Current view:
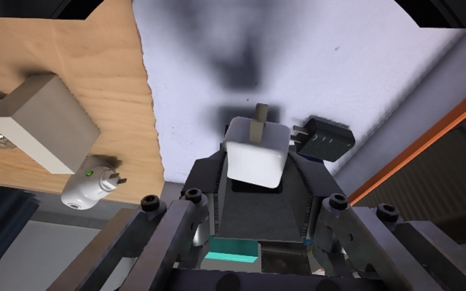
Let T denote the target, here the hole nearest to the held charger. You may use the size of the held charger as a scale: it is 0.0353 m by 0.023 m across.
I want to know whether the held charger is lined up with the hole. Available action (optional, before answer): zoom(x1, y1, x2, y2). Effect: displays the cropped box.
zoom(180, 100, 300, 220)
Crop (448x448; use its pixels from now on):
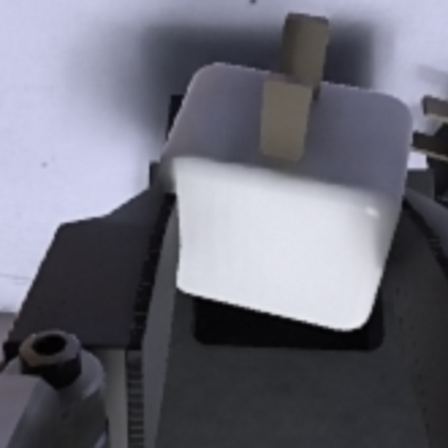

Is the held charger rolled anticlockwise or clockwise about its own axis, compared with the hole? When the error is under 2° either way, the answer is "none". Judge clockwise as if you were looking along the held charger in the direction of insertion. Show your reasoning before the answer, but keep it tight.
Across its leading end, its midline runs from [191, 245] to [363, 284]
Matched to the hole, that would run from [188, 261] to [363, 267]
So it's rolled about 13° clockwise
So: clockwise

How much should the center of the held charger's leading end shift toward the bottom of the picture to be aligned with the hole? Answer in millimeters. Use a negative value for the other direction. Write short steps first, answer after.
Leading end at [275, 264], hole at [287, 285]
Gap along the axis ≈ 12.4 mm
Pushed straight in, it lands at [272, 281]
Its miss has a component of 3.6 px toward the top of the picture
Scale that way ≈ 5.0 px/mm
Offset = 3.6 / 5.0 = 0.7 mm
So: 0.7

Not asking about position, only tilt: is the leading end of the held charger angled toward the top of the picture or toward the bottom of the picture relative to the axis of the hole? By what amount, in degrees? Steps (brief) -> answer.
Leading end at [275, 264]
50 mm back along its center line: [296, 61]
If it were straight, that would be at [297, 153]
The difference has a component of 99.8 px toward the top of the picture
At about 6.95 px/mm, that's 99.8 / 6.95 = 14.4 mm
Its tail end leans asin(14.4 / 50) = 17° that way, so its leading end points toward the bottom of the picture
So: 17° down

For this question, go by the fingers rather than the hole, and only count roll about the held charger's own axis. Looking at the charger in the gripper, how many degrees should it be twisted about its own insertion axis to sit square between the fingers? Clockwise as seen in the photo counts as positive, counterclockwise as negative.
-13°

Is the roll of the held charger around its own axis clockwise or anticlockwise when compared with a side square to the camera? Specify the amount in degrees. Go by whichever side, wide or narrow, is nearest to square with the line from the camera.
8° clockwise

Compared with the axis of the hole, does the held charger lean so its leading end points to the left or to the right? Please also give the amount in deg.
1° left
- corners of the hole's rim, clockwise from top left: [195, 222], [380, 228], [385, 352], [189, 344]
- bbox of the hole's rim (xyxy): [189, 222, 385, 352]
